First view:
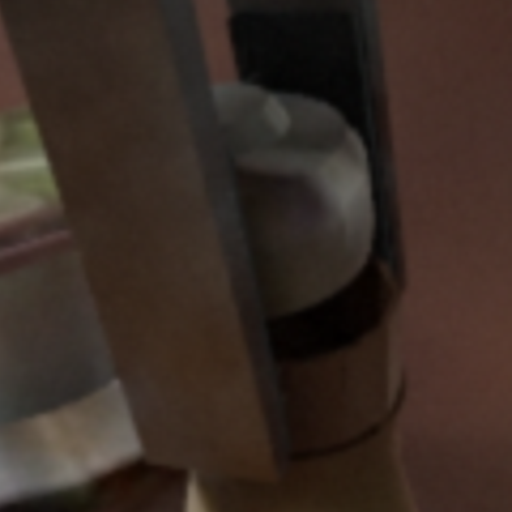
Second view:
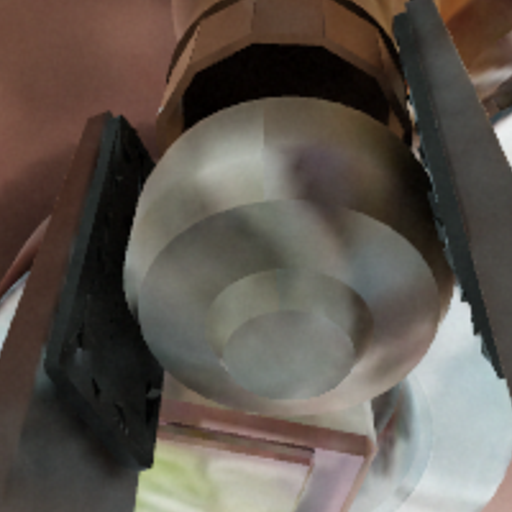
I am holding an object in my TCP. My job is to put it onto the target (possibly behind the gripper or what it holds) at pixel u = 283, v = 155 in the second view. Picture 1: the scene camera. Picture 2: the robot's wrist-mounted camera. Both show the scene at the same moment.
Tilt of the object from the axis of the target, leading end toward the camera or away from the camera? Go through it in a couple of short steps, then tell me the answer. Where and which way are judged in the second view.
Leading end at [289, 220]
20 mm back along its center line: [289, 320]
If it were straight, that would be at [287, 308]
The difference has a component of 12.5 px away from the camera
At about 6.34 px/mm, that's 12.5 / 6.34 = 2.0 mm
Its tail end leans asin(2.0 / 20) = 6° that way, so its leading end points toward the camera
=> toward
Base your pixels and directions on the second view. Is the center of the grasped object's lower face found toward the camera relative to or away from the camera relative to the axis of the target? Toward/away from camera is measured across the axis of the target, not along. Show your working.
The second view: leading end at [289, 220], target at [283, 155]
The first view: leading end at [243, 256], target at [284, 295]
Let g be the gap along the axis, d the offset away from the second view's camera, and s the offset to the right in the second view
s ≈ 1.1 mm
In the second view it looks 9.2 mm out along the axis: 0.48 g + 0.88 d - 0.01 s = 9.2
In the first view it looks 6.6 mm out along the axis: 0.82 g + 0.43 d - 0.37 s = 6.6
Solving: g = 4.3 mm, d = 8.1 mm
=> away
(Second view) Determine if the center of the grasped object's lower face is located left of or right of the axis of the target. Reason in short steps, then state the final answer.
Leading end at [289, 220], target at [283, 155]
Gap along the axis ≈ 4.3 mm
Pushed straight on, it lands at [290, 204]
Its miss has a component of 7.8 px right
Scale that way ≈ 6.93 px/mm
Offset = 7.8 / 6.93 = 1.1 mm
=> right
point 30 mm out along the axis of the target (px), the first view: [273, 125]
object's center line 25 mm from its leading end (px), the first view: [218, 111]
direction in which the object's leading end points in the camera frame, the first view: [0.13, 0.81, 0.57]
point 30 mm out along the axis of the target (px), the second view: [278, 282]
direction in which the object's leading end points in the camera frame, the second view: [0.00, -0.62, 0.79]
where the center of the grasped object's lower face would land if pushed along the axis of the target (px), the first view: [245, 279]
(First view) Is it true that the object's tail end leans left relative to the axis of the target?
yes
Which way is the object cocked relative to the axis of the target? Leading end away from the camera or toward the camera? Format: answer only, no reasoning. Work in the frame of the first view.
toward
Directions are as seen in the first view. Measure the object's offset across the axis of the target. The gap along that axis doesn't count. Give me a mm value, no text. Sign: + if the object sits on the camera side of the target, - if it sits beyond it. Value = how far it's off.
-5.6
